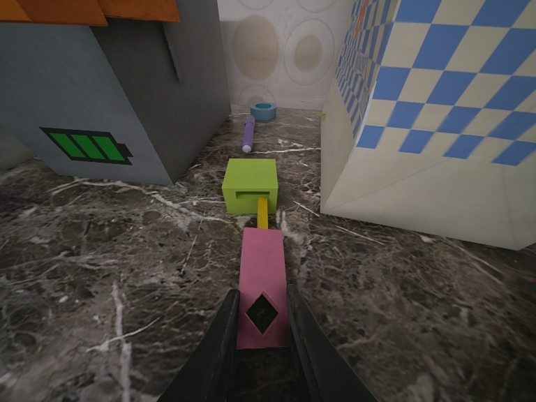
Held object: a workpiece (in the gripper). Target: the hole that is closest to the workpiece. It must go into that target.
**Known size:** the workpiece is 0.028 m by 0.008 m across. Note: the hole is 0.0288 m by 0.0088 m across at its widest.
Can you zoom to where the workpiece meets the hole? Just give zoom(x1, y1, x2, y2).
zoom(140, 120, 360, 340)
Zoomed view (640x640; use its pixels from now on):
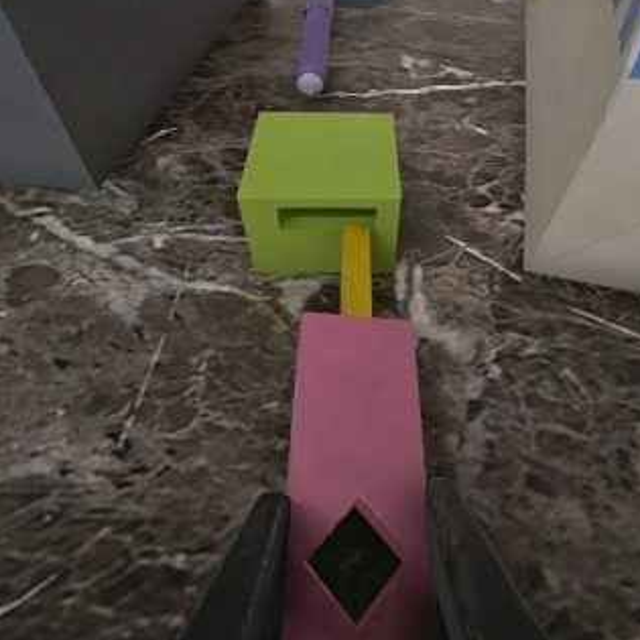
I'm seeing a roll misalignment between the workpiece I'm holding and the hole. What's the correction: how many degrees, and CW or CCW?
11° CCW
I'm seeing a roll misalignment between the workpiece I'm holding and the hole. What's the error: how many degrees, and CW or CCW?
11° CW
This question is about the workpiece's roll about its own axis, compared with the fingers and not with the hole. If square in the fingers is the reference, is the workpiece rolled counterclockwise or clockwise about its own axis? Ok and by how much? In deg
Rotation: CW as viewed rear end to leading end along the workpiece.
12° clockwise
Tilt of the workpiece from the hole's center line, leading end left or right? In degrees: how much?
0°
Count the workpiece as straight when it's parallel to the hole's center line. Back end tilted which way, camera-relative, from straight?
Away from the camera.
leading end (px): [355, 227]
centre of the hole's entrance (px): [328, 219]
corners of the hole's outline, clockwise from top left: [276, 207], [377, 208], [376, 229], [280, 229]
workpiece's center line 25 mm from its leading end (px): [355, 302]
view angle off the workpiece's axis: 52°
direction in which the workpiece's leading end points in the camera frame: [-0.02, -0.80, 0.61]
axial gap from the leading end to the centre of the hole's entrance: 0.8 mm
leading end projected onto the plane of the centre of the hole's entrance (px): [355, 225]
